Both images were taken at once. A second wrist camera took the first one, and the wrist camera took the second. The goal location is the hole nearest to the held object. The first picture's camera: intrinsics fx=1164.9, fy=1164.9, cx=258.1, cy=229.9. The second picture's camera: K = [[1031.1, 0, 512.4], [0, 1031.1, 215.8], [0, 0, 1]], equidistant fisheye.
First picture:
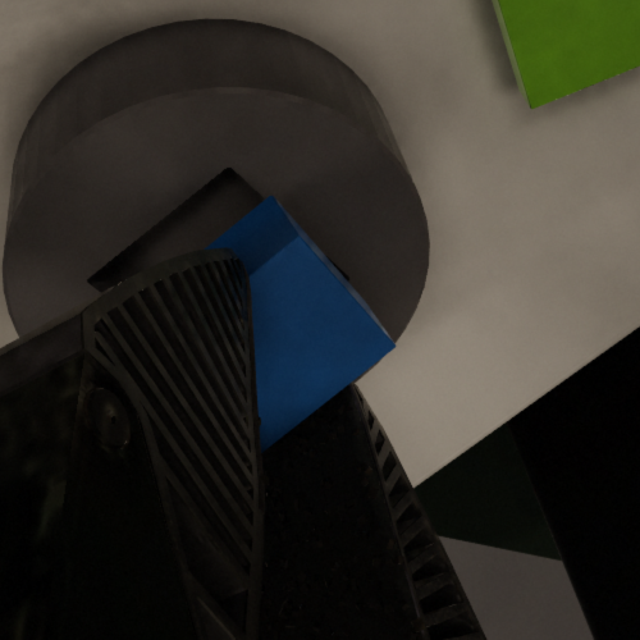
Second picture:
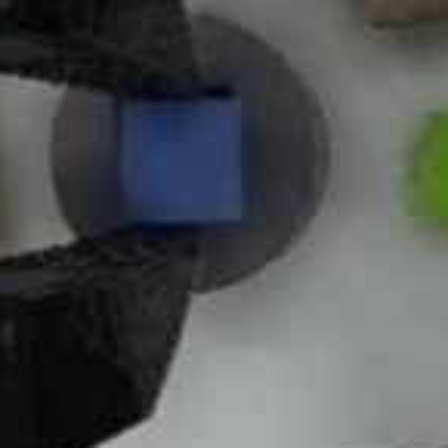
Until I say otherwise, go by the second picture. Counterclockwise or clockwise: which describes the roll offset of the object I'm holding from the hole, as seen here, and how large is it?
Clockwise, 5°.

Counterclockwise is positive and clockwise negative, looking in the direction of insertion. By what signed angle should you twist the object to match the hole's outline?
+5°

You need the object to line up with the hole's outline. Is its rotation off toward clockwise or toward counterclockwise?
It's off toward clockwise.

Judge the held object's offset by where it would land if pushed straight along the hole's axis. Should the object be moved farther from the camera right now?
Yes

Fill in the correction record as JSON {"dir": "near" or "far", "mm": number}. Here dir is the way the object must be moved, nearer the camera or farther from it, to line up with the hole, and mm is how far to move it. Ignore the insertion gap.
{"dir": "far", "mm": 3.6}

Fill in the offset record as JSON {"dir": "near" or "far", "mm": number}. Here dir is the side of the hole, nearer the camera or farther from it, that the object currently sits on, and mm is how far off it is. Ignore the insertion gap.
{"dir": "near", "mm": 3.6}

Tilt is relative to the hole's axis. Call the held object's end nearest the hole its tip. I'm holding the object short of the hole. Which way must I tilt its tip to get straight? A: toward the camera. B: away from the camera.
A

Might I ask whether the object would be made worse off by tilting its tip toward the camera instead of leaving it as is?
No

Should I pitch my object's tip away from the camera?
No.

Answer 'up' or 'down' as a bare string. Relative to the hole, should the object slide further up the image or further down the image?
up

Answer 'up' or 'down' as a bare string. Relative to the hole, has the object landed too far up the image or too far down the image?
down
